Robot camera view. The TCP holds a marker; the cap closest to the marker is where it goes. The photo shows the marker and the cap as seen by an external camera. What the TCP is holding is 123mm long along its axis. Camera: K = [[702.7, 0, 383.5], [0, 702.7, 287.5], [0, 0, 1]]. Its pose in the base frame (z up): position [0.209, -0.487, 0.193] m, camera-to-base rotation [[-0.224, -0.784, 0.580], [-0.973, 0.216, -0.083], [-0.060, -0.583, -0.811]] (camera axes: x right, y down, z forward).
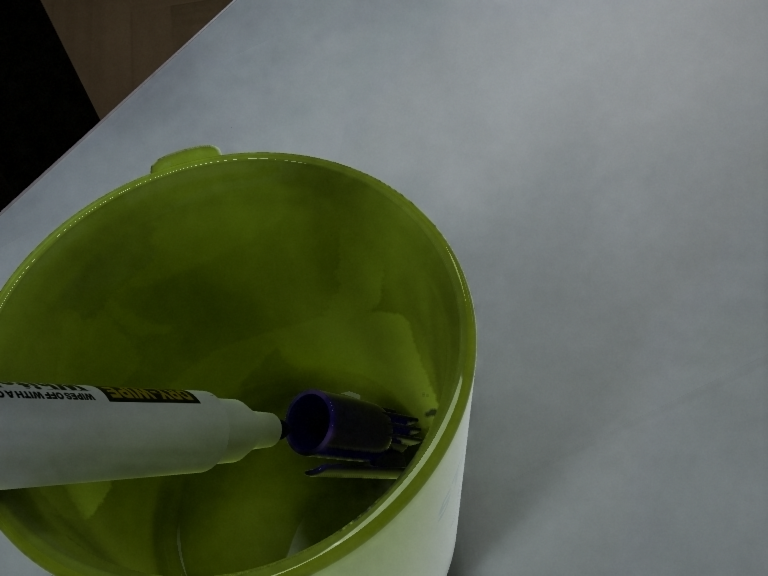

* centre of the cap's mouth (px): [308, 421]
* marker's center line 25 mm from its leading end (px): [211, 431]
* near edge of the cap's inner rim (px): [329, 425]
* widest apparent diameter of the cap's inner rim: 58 px
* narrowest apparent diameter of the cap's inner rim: 42 px
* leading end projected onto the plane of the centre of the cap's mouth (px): [312, 433]
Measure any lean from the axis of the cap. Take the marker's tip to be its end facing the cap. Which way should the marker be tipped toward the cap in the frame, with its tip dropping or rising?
dropping
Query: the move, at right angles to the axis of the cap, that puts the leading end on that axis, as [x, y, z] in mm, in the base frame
[3.1, 0.7, 0.0]
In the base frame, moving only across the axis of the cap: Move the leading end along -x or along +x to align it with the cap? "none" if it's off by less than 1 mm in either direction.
+x
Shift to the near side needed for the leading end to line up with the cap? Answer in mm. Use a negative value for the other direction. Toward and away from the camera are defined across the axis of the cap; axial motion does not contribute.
-2.1
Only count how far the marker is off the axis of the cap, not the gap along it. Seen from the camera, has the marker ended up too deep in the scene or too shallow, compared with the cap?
Too shallow
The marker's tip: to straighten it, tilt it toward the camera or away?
Toward, by 8°.
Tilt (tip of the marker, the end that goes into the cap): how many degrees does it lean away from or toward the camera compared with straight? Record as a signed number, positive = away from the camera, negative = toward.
8°
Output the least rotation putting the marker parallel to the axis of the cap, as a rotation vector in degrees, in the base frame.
[-4, 7, -5]
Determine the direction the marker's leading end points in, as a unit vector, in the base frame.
[0.26, -0.51, -0.82]
